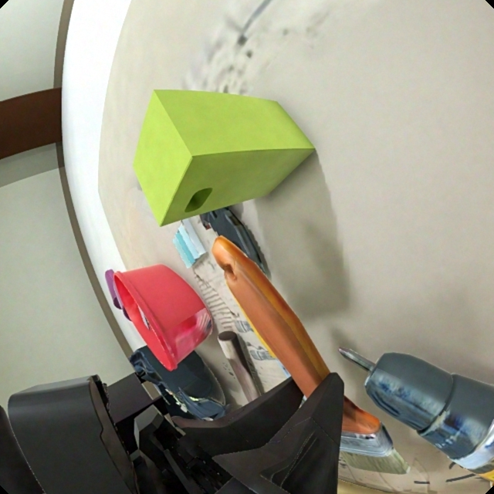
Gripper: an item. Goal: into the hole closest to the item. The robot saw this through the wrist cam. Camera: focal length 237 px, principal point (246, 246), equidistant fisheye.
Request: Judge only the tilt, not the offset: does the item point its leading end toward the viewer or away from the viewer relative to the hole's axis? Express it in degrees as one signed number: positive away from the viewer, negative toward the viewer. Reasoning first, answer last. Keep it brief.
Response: If it were straight, the item would be seen about 78° from end-on
It's seen about 81° from end-on
Its back end leans 81 - 78 = 3° away from the viewer, so its leading end points toward the viewer
Final answer: -3
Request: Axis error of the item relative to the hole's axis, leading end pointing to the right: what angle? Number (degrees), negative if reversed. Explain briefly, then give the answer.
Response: Leading end at (217, 238)
50 mm back along its center line: (272, 320)
If it were straight, that would be at (267, 324)
The difference has a component of 6.2 px to the right
At about 2.0 px/mm, that's 6.2 / 2.0 = 3.1 mm
Its back end leans asin(3.1 / 50) = 4° that way, so its leading end points to the left
Final answer: -4
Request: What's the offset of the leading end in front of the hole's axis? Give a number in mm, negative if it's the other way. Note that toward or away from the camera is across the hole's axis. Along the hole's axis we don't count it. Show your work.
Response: Leading end at (217, 238), hole at (198, 200)
Gap along the axis ≈ 25.2 mm
Pushed straight in, it lands at (194, 197)
Its miss has a component of 4.3 px toward the viewer
Scale that way ≈ 0.71 px/mm
Offset = 4.3 / 0.71 = 6.1 mm
Final answer: 6.1
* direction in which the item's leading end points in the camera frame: [-0.55, -0.83, 0.06]
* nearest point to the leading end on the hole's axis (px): (219, 239)
